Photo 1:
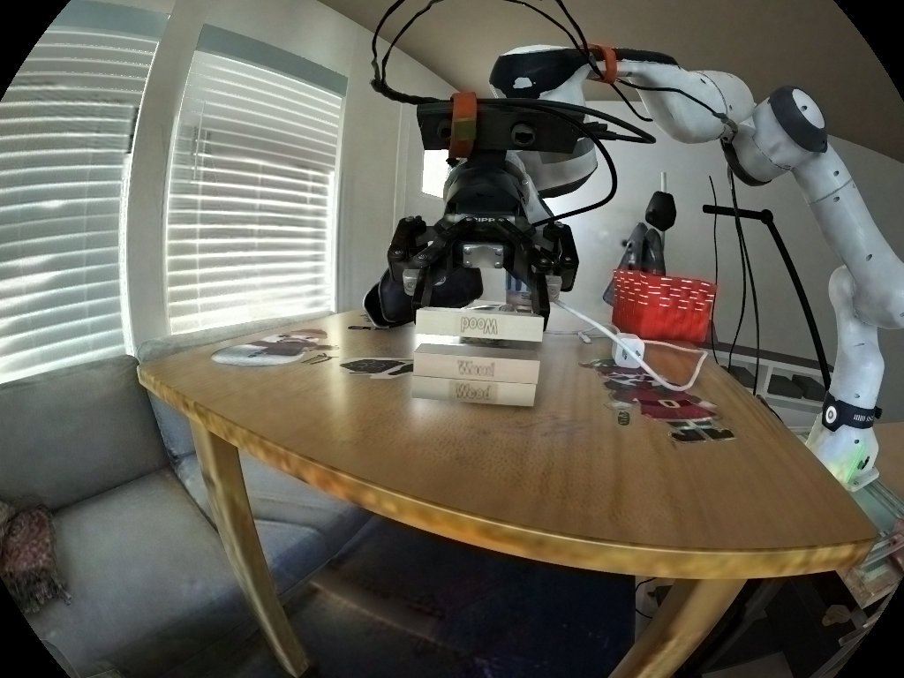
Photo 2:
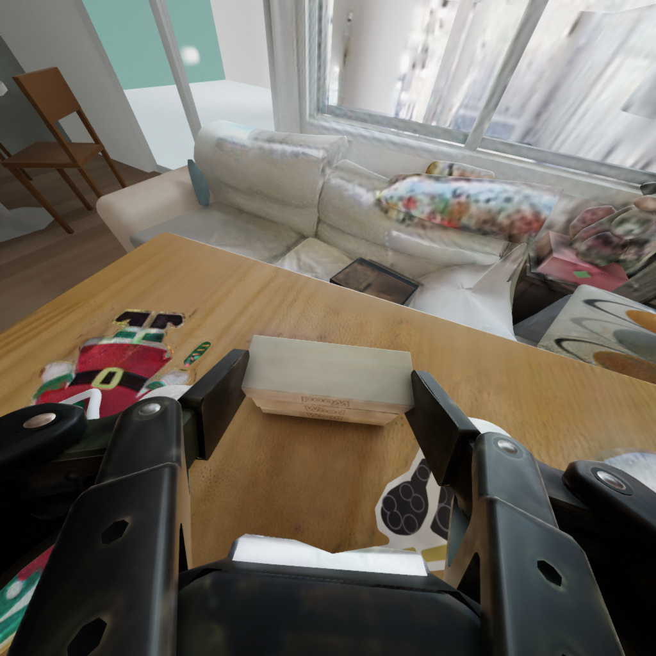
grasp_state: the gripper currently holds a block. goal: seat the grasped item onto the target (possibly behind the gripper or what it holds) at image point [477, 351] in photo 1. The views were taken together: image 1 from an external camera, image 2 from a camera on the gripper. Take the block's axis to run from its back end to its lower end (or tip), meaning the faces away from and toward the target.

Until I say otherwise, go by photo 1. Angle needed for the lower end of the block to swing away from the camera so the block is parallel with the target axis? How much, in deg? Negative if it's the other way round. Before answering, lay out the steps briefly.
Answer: If it were straight, the block would be seen about 78° from end-on
It's seen about 81° from end-on
Its back end leans 81 - 78 = 3° away from the camera, so its lower end points towards the camera
Final answer: 3
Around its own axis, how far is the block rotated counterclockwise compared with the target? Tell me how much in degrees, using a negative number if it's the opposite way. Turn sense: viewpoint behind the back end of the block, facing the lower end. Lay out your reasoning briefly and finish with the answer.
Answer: Across its lower end, its midline runs from (419, 331) to (539, 338)
Matched to the target, that would run from (419, 330) to (539, 338)
So it's rolled about 0°
Final answer: 0
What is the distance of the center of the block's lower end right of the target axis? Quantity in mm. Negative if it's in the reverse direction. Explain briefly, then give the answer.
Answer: Lower end at (479, 334), target at (477, 351)
Gap along the axis ≈ 10.0 mm
Pushed straight on, it lands at (478, 350)
Its miss has a component of 0.7 px right
Scale that way ≈ 1.62 px/mm
Offset = 0.7 / 1.62 = 0.4 mm
Final answer: 0.4
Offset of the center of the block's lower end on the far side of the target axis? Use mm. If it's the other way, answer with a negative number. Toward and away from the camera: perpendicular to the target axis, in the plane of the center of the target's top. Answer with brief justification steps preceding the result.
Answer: Photo 1: lower end at (479, 334), target at (477, 351)
Photo 2: lower end at (327, 379), target at (327, 383)
Let g be the gap along the axis, d the offset away from photo 1's camera, and s the offset to the right in photo 1
s ≈ 0.4 mm
In photo 1 it looks 10.3 mm out along the axis: 0.97 g + 0.26 d = 10.3
In photo 2 it looks 1.8 mm out along the axis: 0.39 g - 0.92 d - 0.09 s = 1.8
Solving: g = 10.0 mm, d = 2.3 mm
Final answer: 2.3
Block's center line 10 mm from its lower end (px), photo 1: (480, 318)
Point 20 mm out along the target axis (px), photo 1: (479, 319)
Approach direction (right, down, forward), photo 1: [-0.04, 0.97, 0.23]
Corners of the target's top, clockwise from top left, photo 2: (263, 355), (395, 370), (399, 415), (250, 398)
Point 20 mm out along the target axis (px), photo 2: (330, 366)
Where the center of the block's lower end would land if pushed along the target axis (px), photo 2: (326, 387)
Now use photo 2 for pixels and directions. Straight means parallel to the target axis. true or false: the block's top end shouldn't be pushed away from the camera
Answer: false
